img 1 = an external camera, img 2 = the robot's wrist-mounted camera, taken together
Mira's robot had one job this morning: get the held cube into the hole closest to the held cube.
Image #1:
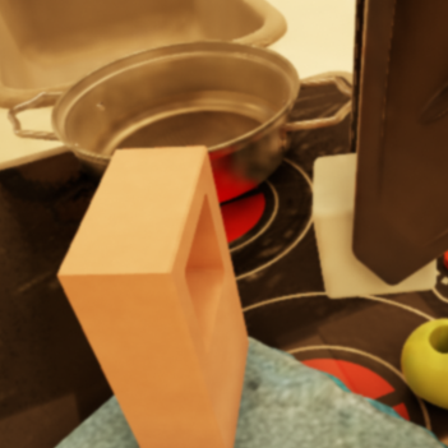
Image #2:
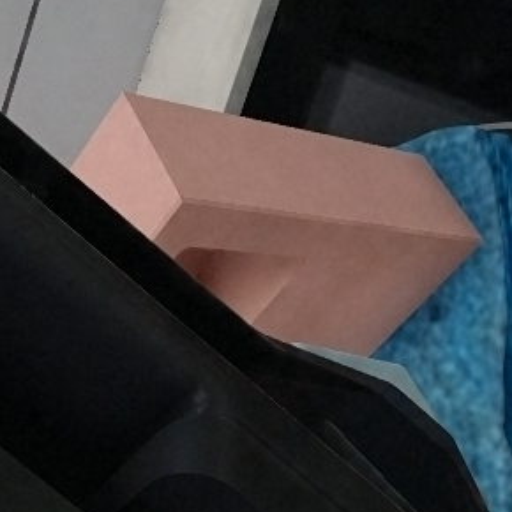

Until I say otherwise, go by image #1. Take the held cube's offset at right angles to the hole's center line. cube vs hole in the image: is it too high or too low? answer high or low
high
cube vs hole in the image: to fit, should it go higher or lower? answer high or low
low
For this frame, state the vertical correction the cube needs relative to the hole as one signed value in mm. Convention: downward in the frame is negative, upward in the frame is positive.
-9.5 mm
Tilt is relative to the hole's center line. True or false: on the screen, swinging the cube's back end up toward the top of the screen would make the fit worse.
True
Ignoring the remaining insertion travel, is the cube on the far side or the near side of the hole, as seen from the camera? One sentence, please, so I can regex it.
It is on the far side.
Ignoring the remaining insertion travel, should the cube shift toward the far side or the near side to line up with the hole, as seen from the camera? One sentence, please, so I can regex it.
It should shift toward the near side.
